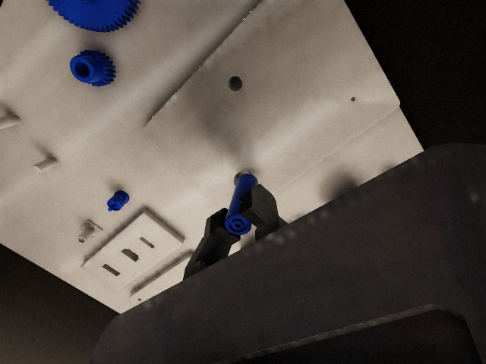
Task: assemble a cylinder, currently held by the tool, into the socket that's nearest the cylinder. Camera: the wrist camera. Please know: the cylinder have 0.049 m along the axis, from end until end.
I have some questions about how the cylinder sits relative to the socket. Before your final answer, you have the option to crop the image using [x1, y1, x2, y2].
[190, 140, 290, 240]
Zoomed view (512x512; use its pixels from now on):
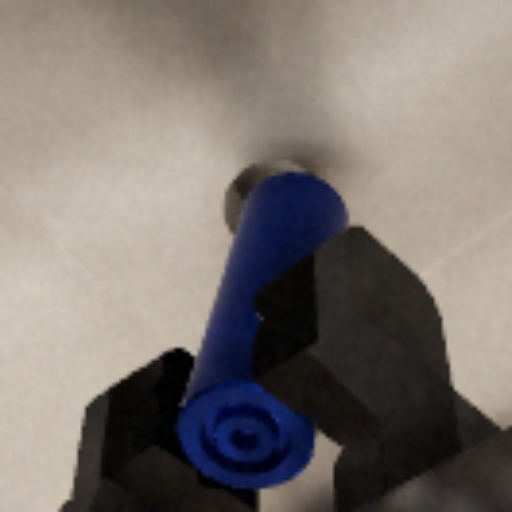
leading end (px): (295, 218)
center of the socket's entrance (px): (276, 209)
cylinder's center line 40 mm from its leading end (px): (256, 388)
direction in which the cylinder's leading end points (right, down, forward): [0.14, -0.51, 0.85]
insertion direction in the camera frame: [0.05, -0.47, 0.88]
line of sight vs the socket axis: 28 degrees
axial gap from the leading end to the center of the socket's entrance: 8.5 mm
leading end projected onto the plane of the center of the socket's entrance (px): (297, 192)
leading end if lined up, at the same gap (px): (273, 236)
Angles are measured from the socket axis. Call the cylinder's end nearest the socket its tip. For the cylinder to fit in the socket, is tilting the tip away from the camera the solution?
Yes
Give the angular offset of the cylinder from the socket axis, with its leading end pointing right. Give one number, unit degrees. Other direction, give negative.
5
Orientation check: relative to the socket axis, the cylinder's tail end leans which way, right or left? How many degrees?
left, 5 degrees
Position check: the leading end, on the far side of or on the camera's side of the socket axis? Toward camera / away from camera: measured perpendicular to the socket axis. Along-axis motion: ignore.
camera's side
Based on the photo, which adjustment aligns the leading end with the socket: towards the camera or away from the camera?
away
